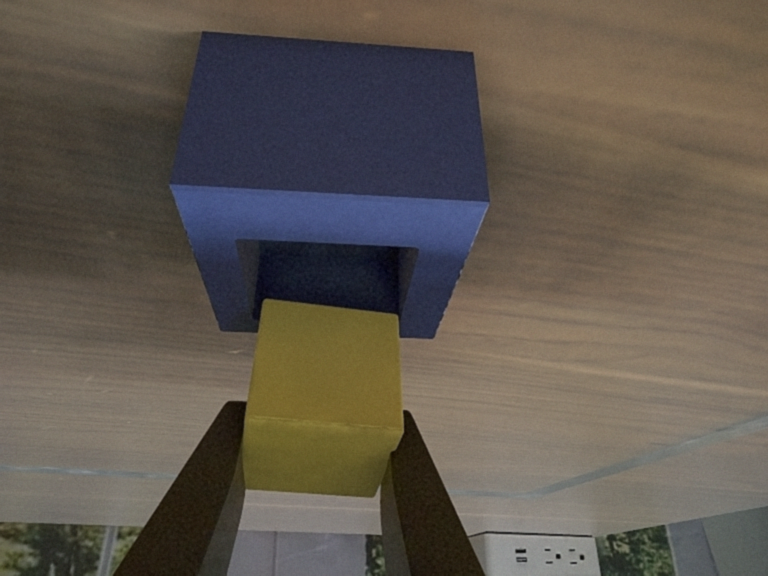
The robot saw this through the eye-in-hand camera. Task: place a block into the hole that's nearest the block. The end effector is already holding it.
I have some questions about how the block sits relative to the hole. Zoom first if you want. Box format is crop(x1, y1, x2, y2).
crop(70, 130, 440, 500)
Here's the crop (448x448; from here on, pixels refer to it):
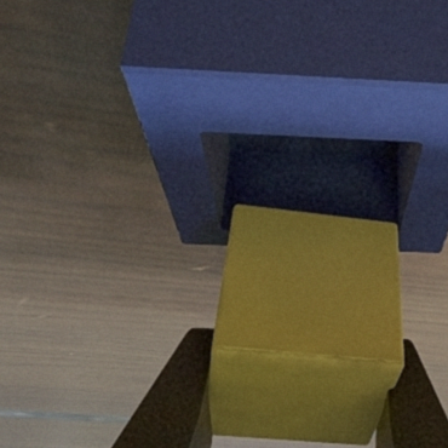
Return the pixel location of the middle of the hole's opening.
[311, 190]
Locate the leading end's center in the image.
[307, 261]
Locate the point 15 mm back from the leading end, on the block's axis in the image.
[302, 342]
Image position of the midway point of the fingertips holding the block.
[313, 341]
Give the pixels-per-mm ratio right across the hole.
7.1
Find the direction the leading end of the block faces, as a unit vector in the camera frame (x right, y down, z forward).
[-0.02, -0.73, 0.69]
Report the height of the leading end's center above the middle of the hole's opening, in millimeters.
3.4 mm
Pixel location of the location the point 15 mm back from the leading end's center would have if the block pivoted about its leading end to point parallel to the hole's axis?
[302, 353]
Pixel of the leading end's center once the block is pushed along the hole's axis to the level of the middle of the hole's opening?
[307, 242]
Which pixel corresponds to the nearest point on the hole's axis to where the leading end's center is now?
[310, 212]
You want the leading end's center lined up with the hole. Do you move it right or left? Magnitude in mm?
right, 0.2 mm
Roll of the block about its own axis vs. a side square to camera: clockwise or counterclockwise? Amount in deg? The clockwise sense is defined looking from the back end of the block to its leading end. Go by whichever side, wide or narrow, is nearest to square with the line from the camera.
clockwise, 5°
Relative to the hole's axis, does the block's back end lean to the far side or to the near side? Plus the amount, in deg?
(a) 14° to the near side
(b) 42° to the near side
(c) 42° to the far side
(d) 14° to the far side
a
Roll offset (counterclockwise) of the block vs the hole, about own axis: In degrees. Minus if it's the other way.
-7
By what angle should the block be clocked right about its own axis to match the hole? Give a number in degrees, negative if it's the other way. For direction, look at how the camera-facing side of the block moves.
-7
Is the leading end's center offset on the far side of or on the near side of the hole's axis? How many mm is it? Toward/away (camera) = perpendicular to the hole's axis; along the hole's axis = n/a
far side, 17.4 mm
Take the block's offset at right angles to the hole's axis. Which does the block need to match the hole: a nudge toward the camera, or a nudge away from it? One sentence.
It needs a nudge toward the camera.
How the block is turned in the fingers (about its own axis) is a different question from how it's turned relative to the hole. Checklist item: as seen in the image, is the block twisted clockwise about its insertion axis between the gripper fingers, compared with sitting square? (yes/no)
Yes
